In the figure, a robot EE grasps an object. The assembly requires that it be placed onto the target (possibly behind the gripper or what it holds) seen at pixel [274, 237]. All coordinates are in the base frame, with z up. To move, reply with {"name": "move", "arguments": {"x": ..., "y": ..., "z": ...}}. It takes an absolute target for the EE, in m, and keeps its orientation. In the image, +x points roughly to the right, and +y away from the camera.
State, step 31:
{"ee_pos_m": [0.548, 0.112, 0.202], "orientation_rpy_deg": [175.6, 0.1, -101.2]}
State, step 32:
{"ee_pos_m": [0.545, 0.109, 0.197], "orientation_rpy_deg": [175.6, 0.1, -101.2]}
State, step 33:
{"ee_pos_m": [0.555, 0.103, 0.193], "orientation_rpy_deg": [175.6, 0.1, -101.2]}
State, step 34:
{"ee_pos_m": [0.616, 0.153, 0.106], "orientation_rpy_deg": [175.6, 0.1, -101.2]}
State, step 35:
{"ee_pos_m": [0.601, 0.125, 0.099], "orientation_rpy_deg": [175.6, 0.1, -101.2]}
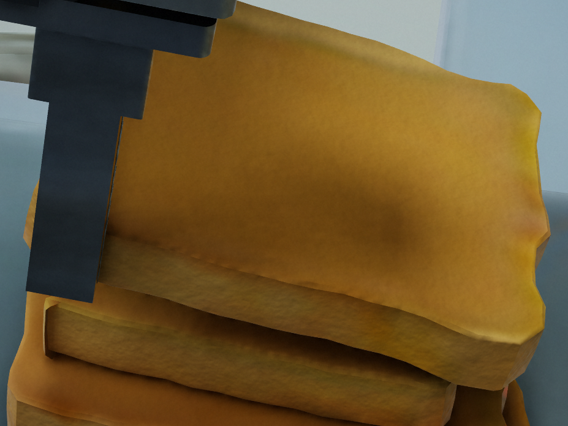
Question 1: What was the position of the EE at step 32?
[0.545, 0.109, 0.197]
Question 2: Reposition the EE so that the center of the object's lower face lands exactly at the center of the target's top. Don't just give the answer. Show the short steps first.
Now at [0.601, 0.125, 0.099]
Move by [-0.004, 0.002, -0.011]
x: 0.601 - 0.004 = 0.597
y: 0.125 + 0.002 = 0.127
z: 0.099 - 0.011 = 0.088
So: {"name": "move", "arguments": {"x": 0.597, "y": 0.127, "z": 0.088}}
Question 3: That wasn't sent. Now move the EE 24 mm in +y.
{"name": "move", "arguments": {"x": 0.601, "y": 0.149, "z": 0.099}}
